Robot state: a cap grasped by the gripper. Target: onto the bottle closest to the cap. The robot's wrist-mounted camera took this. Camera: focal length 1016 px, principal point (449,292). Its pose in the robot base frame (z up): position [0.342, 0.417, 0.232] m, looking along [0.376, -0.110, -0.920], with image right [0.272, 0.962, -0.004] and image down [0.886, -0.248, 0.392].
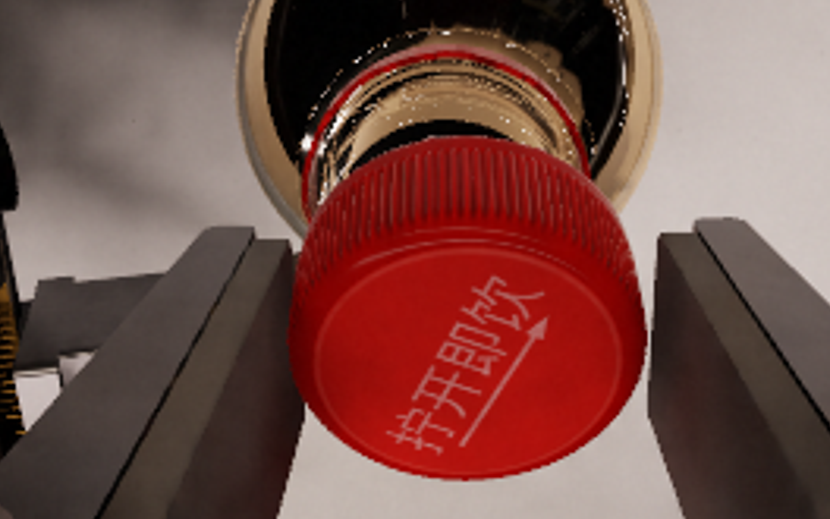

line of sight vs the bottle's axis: 20 degrees
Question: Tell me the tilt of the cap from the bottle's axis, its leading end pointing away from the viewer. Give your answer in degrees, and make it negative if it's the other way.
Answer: -16
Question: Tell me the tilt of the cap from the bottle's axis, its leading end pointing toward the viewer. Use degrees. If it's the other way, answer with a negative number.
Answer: 16
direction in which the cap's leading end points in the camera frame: [-0.01, -0.62, 0.78]
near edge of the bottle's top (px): (445,100)
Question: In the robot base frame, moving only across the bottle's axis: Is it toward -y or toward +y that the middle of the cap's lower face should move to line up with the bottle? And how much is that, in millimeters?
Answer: -y, 1.0 mm
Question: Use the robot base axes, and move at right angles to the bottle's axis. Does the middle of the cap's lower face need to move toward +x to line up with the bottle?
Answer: no
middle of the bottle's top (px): (446,235)
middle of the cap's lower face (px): (465,276)
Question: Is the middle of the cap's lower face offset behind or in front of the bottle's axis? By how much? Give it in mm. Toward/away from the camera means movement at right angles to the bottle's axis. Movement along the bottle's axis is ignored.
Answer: behind, 2.5 mm
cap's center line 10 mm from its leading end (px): (467,350)
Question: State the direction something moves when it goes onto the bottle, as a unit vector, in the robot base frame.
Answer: [0.00, 0.00, -1.00]
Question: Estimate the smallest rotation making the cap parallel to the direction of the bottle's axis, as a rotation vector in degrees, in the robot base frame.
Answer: [-4, -15, 0]
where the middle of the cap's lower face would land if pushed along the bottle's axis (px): (464,259)
